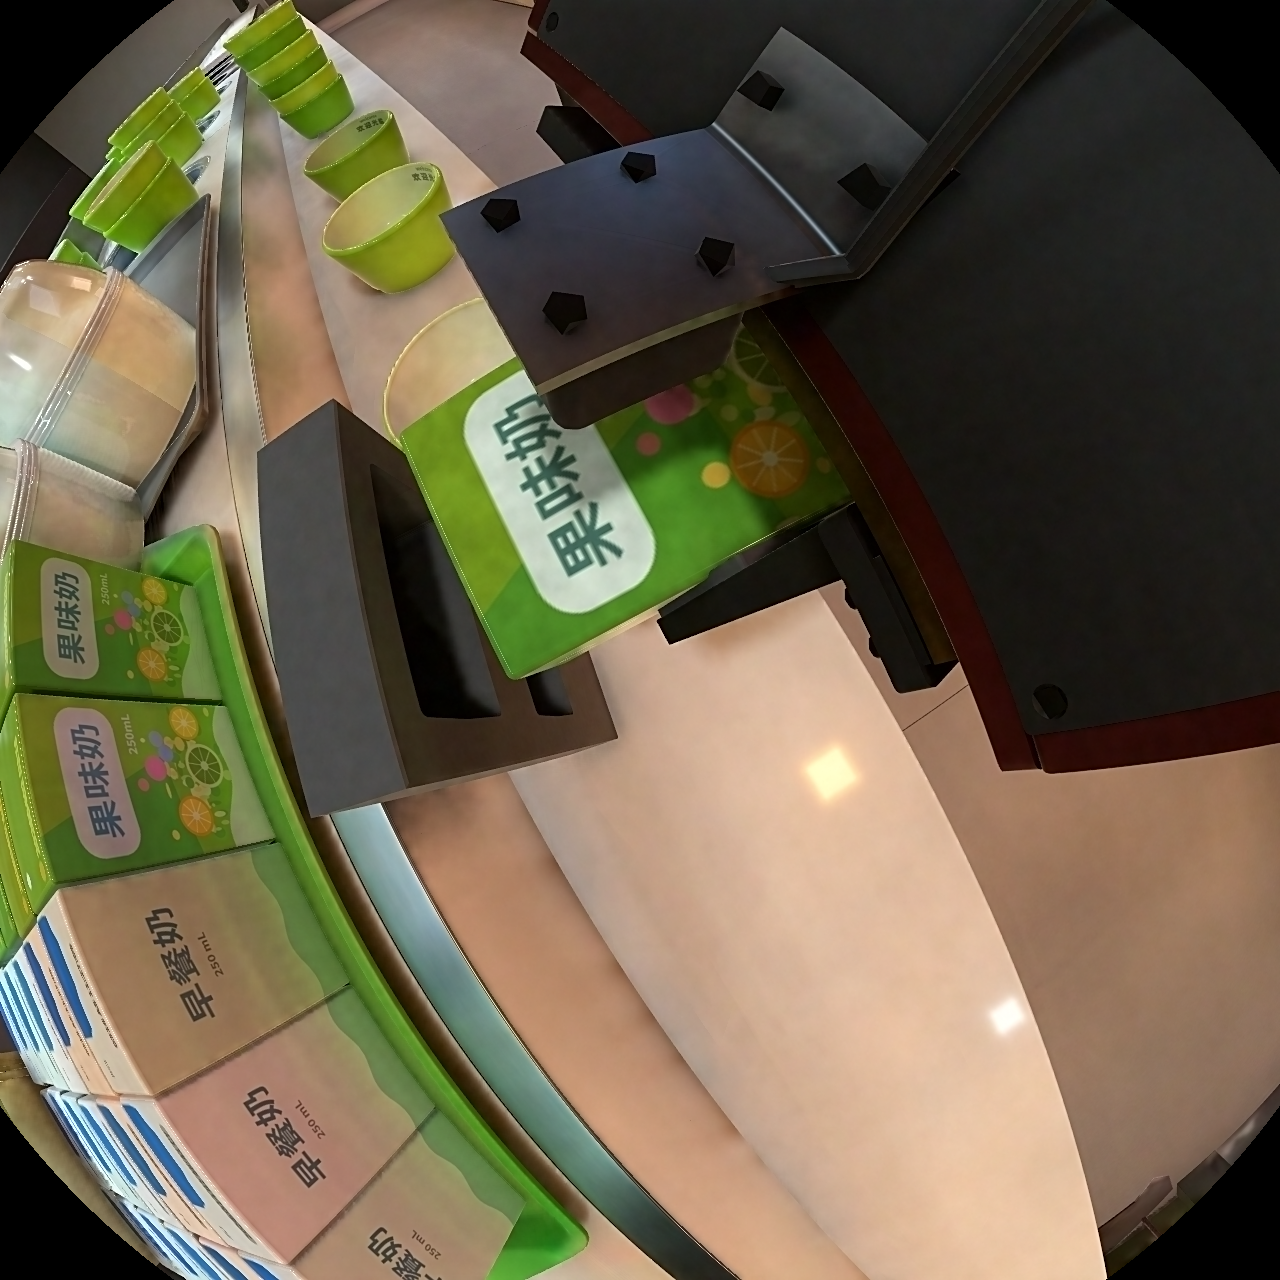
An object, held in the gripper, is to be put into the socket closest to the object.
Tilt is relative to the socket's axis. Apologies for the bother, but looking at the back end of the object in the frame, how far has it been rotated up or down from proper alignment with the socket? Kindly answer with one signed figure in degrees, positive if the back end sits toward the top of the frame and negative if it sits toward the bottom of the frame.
+7°

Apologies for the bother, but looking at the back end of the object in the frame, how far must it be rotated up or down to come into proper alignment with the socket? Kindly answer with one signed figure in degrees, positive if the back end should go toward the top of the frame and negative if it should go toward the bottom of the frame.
-7°
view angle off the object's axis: 72°

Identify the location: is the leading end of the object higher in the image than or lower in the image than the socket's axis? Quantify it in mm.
higher, 4 mm

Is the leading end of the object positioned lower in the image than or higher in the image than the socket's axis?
higher
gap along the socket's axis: 16 mm
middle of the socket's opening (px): (435, 595)
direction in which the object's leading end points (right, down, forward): [-0.88, 0.46, 0.14]
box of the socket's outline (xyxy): [368, 459, 503, 719]

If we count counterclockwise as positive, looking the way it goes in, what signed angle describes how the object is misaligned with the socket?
10°
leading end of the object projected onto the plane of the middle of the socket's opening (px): (430, 582)

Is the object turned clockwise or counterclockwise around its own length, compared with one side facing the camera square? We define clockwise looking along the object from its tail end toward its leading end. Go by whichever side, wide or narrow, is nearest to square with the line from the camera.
clockwise
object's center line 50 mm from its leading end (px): (656, 458)
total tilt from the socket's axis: 7°
